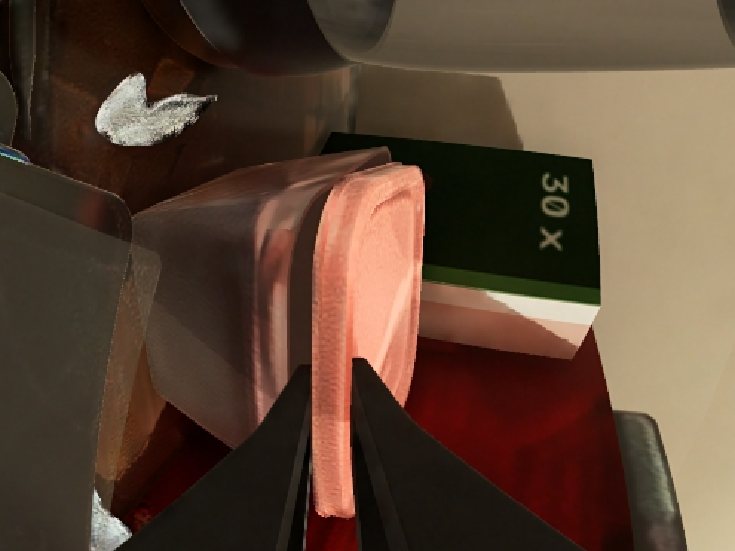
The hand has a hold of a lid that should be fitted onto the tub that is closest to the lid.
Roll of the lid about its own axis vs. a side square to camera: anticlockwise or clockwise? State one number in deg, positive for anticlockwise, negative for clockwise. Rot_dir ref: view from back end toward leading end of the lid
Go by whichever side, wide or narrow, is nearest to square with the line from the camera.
+23.4

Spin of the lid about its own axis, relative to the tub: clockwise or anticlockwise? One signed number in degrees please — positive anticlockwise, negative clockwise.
-8.2

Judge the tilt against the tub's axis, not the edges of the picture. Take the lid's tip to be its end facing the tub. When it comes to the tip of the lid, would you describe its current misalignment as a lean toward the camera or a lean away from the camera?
Away

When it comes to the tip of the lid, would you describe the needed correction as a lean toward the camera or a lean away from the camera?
Toward

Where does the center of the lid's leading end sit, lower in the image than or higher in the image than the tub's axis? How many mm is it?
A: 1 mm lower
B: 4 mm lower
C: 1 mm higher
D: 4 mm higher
B

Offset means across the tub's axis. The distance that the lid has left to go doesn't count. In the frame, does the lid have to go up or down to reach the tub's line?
It has to go up in the frame.

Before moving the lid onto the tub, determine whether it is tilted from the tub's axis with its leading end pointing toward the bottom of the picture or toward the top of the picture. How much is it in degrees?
3.9° down

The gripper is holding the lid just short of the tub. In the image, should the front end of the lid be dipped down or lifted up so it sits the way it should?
up

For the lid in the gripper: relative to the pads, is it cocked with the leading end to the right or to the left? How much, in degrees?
70.0° left

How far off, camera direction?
6 mm too far from the camera.

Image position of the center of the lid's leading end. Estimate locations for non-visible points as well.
[370, 323]

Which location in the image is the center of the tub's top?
[350, 307]

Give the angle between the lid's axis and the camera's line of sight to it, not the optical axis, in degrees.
77.1

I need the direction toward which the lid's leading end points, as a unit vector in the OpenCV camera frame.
[-0.94, -0.06, 0.33]

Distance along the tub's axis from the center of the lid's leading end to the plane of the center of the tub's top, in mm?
7 mm

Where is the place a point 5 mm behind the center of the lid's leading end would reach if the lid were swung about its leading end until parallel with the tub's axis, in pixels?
[384, 326]

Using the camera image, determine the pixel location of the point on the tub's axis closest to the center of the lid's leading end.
[369, 311]

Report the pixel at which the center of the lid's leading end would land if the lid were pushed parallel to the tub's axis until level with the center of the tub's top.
[351, 319]
